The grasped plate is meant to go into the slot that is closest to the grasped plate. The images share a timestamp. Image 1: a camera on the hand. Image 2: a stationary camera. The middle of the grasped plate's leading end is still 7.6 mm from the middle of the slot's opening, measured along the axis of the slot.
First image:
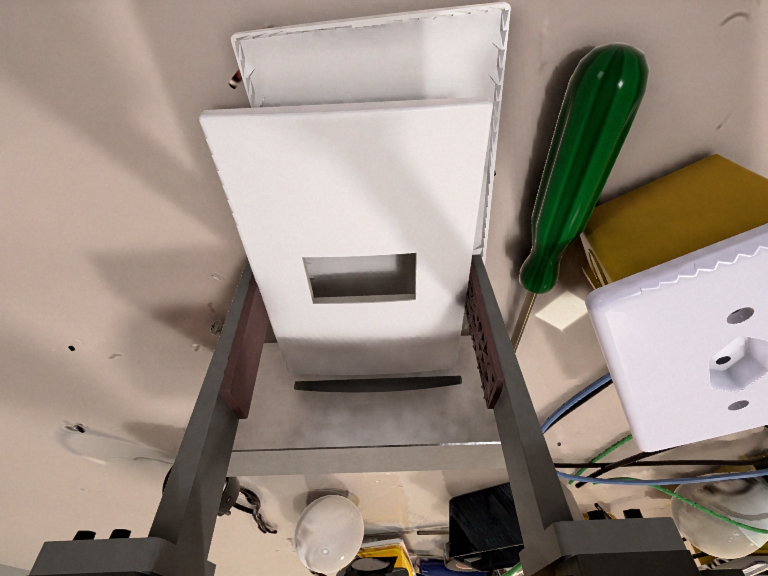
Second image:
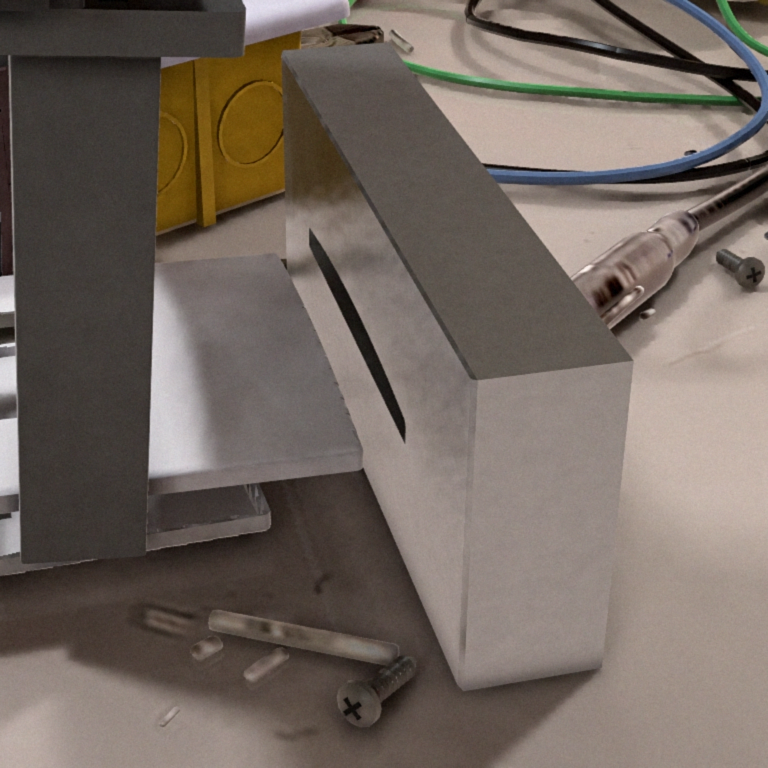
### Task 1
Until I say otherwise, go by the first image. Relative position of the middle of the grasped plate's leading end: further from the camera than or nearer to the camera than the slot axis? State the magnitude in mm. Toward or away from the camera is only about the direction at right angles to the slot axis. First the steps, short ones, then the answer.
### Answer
The first image: leading end at (372, 369), slot at (377, 385)
The second image: leading end at (316, 343), slot at (352, 317)
Let g be the gap along the axis, d the offset away from the first image's camera, and s the offset to the right in the first image
s ≈ -2.0 mm
In the first image it looks 7.3 mm out along the axis: 0.56 g + 0.83 d + 0.01 s = 7.3
In the second image it looks 7.4 mm out along the axis: 0.98 g + 0.08 d + 0.18 s = 7.4
Solving: g = 7.6 mm, d = 3.7 mm
Final answer: further, 3.7 mm
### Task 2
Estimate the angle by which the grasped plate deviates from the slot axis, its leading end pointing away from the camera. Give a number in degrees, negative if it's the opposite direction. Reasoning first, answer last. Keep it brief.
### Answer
Leading end at (372, 369)
50 mm back along its center line: (364, 294)
If it were straight, that would be at (363, 292)
The difference has a component of 1.6 px nearer to the camera
At about 1.74 px/mm, that's 1.6 / 1.74 = 0.9 mm
Its rear end leans asin(0.9 / 50) = 1° that way, so its leading end points further from the camera
Final answer: 1
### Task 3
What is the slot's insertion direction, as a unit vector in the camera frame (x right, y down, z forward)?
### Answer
[0.04, 0.74, 0.67]
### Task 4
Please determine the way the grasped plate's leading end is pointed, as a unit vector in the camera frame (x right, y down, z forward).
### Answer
[0.04, 0.73, 0.68]
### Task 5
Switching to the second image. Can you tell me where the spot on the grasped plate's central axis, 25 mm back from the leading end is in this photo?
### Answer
(188, 356)
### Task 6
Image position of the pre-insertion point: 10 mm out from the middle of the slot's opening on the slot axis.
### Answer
(301, 323)
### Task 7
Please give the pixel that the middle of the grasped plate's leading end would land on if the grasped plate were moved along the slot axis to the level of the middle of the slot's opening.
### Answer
(354, 338)
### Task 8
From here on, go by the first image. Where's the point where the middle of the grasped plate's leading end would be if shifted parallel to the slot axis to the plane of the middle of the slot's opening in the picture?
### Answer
(373, 379)
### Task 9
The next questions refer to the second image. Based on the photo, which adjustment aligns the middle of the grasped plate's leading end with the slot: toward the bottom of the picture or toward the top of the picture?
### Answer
up
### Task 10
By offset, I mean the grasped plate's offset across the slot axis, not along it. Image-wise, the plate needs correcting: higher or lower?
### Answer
Higher
